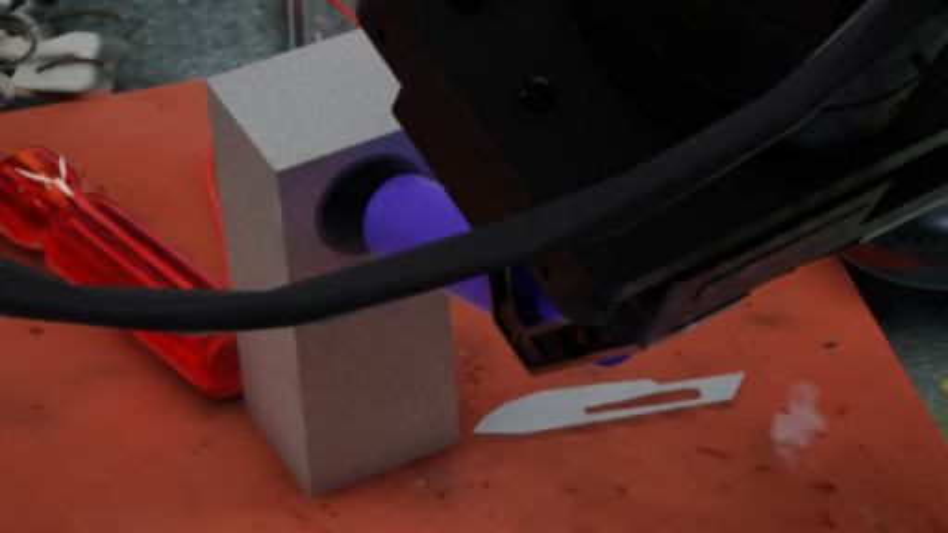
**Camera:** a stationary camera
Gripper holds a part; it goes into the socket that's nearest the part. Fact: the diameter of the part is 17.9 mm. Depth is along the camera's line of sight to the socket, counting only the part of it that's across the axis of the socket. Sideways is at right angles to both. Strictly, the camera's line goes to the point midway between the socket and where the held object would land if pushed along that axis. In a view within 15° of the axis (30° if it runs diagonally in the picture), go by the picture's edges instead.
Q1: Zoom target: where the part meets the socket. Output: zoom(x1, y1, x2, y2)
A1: zoom(260, 100, 490, 330)
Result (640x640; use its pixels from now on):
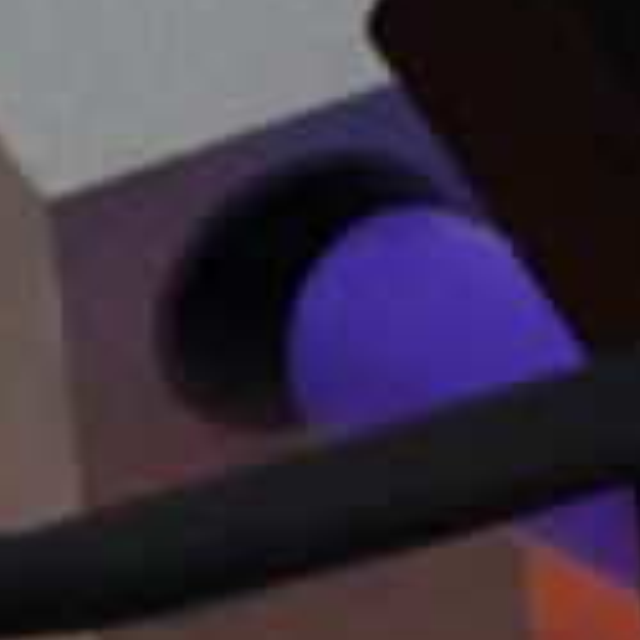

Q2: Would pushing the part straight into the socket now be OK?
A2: No. Tilt the part's back end 16° left and 9° away from the camera, pivoting on its leading end. Move the part 3 mm left and 5 mm towards the camera. Then push it straight in.

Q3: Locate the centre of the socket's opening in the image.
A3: (305, 292)

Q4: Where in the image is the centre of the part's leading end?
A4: (388, 329)

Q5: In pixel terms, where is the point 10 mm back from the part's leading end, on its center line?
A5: (470, 368)

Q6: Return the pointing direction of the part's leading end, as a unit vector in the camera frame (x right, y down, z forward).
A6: [-0.58, -0.28, 0.77]

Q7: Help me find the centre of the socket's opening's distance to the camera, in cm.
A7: 59.5 cm

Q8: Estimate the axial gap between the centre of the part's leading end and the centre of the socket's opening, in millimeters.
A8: 3 mm

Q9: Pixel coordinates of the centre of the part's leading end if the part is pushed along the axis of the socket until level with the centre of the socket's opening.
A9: (371, 308)

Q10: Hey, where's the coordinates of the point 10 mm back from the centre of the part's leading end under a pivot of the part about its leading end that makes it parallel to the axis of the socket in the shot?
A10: (452, 408)
